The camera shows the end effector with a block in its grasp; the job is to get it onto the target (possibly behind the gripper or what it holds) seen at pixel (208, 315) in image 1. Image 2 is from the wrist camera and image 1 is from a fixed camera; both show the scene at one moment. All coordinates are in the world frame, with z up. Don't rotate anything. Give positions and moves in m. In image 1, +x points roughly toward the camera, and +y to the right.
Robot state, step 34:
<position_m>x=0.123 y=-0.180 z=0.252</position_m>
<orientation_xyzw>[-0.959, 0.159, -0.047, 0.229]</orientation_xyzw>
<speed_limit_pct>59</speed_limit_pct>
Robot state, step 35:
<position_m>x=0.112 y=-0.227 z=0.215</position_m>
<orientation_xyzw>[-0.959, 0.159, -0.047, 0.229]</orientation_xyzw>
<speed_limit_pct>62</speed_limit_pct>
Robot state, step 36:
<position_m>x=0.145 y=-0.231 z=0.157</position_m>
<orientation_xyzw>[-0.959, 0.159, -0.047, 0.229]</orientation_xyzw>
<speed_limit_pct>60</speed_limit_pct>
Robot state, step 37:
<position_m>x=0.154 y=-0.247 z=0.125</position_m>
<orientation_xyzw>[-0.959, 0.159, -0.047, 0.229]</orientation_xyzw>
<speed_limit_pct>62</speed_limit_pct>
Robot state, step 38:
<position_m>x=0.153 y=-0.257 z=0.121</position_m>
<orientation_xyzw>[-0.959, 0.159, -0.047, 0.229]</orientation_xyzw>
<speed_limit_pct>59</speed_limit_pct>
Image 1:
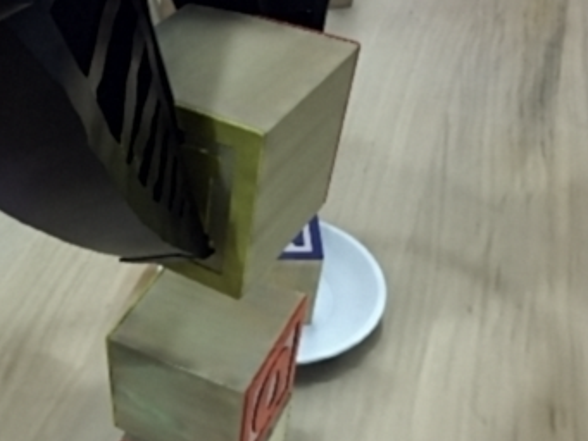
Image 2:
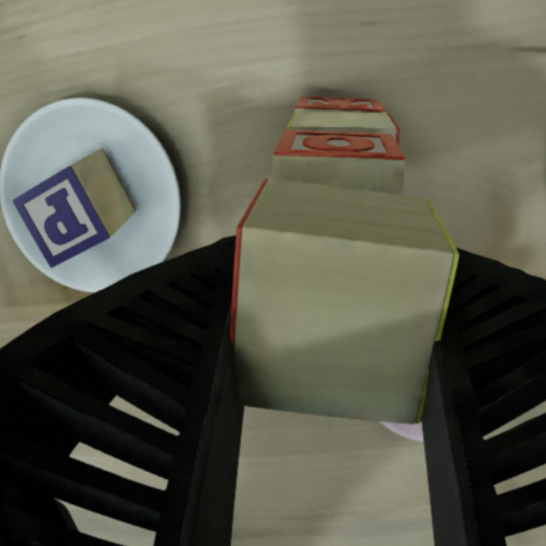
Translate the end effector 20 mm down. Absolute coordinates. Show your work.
Now at x=0.153 y=-0.257 z=0.121
Move by x=0.000 y=0.000 z=-0.020
x: 0.153 + 0.000 = 0.153
y: -0.257 + 0.000 = -0.257
z: 0.121 - 0.020 = 0.101
Answer: x=0.153 y=-0.257 z=0.101

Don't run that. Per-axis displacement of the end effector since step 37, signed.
x=-0.001 y=-0.010 z=-0.004

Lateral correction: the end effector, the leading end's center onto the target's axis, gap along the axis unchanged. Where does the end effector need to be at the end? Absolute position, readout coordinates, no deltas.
x=0.153 y=-0.256 z=0.121
